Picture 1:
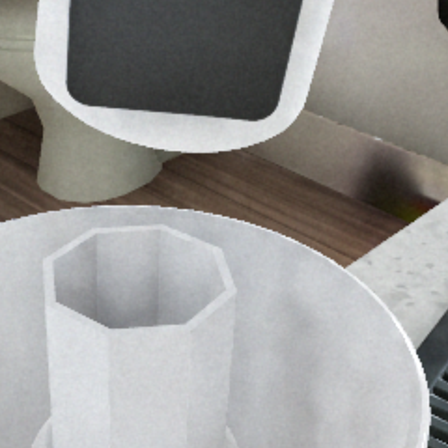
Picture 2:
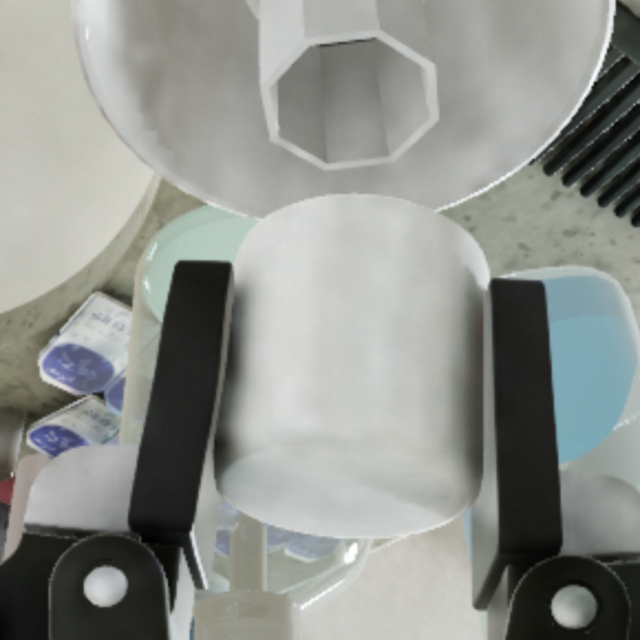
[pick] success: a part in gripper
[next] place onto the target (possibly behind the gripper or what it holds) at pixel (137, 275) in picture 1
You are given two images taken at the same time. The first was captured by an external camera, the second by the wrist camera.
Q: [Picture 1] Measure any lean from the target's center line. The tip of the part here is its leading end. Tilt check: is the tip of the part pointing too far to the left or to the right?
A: left

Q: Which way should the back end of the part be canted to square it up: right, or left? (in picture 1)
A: It should be canted left.

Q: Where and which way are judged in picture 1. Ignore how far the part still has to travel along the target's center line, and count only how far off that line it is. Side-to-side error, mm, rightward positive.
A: 3.9 mm

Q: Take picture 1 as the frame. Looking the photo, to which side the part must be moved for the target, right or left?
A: Left

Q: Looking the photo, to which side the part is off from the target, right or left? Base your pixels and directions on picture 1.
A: Right

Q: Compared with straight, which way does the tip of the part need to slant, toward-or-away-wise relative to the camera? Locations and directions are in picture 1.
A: Toward the camera
